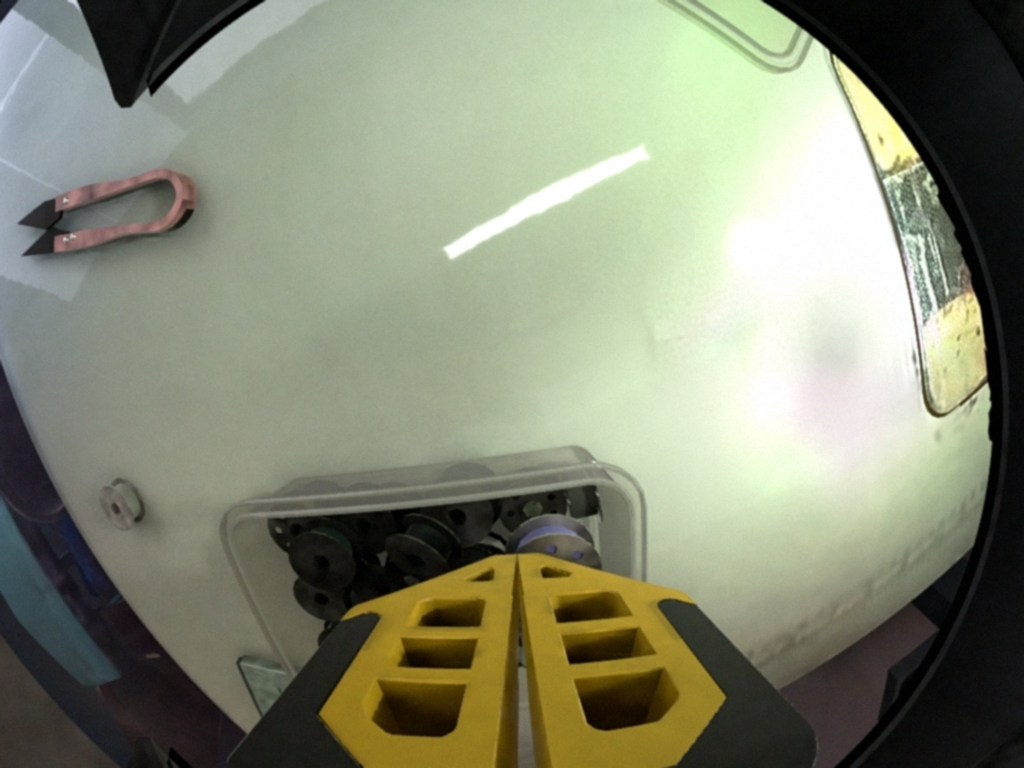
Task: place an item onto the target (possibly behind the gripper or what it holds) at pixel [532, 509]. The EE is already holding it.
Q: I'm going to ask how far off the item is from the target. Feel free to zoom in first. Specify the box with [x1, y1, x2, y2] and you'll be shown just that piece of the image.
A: [470, 370, 740, 640]
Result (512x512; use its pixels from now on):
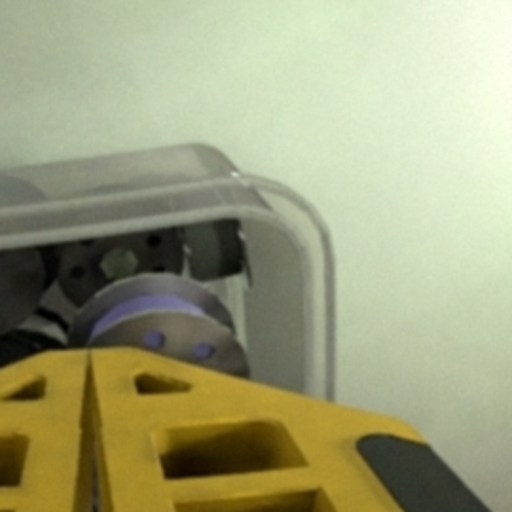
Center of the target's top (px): x=119, y=264
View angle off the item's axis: 34°
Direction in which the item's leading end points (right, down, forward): [-0.04, -0.22, 0.98]
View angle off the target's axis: 29°
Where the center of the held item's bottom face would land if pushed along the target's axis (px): x=129, y=226
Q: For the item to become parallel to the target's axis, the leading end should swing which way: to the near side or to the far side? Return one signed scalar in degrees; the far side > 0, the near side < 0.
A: -1
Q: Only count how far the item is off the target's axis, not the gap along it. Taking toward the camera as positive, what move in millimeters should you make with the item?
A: -7 mm
